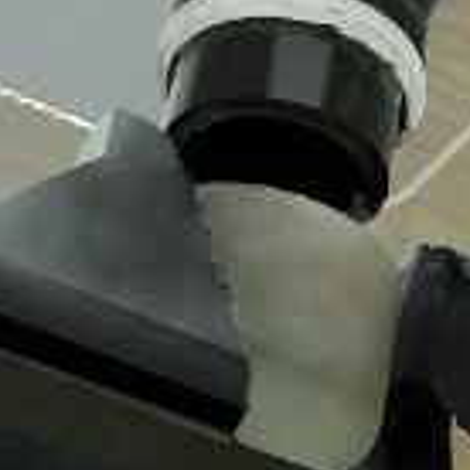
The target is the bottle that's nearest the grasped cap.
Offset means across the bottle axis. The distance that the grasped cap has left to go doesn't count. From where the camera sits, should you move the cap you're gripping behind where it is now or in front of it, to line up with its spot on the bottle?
In front
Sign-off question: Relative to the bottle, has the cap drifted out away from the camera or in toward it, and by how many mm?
Out away from the camera, 3 mm
